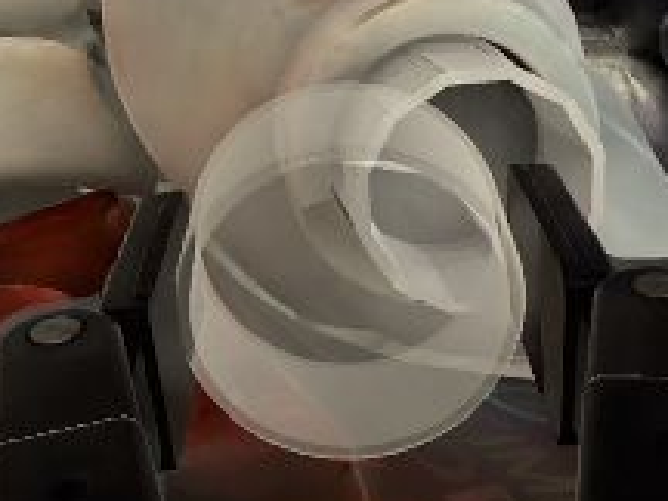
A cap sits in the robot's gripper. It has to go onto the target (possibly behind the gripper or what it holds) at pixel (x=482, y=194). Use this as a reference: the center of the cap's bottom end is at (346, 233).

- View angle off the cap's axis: 24 deg
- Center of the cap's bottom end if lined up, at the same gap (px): (491, 204)
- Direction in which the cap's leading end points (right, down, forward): [-0.02, -0.37, 0.93]
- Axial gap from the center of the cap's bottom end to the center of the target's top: 5.4 mm
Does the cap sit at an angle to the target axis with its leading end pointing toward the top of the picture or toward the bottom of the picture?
Up
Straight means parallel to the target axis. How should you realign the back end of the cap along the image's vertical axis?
Tilt it up
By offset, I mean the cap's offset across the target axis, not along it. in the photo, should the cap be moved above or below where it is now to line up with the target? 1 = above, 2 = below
1
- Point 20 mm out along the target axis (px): (519, 235)
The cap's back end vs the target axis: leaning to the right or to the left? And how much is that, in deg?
Left, 5 deg
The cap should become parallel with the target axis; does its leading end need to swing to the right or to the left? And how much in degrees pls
Left, 5 deg
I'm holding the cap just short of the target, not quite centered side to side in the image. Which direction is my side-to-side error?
Leftward.
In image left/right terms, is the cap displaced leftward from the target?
Yes
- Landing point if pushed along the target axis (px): (342, 222)
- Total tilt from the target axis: 7 deg
